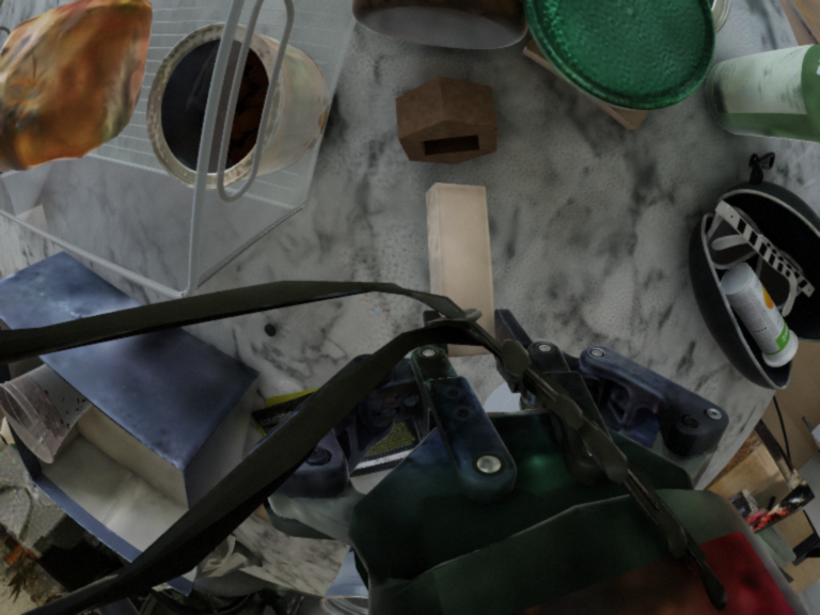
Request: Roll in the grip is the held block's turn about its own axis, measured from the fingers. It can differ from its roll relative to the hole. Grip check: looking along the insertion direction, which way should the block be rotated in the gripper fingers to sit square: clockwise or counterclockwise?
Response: Counterclockwise

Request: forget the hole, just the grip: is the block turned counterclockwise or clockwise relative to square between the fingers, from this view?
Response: clockwise

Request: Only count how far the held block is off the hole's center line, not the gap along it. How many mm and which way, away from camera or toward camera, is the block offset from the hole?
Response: 3 mm away from the camera.

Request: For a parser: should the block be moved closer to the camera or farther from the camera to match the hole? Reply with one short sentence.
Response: It should be moved closer to the camera.

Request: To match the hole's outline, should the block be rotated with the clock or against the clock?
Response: against

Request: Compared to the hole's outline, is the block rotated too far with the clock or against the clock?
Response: with
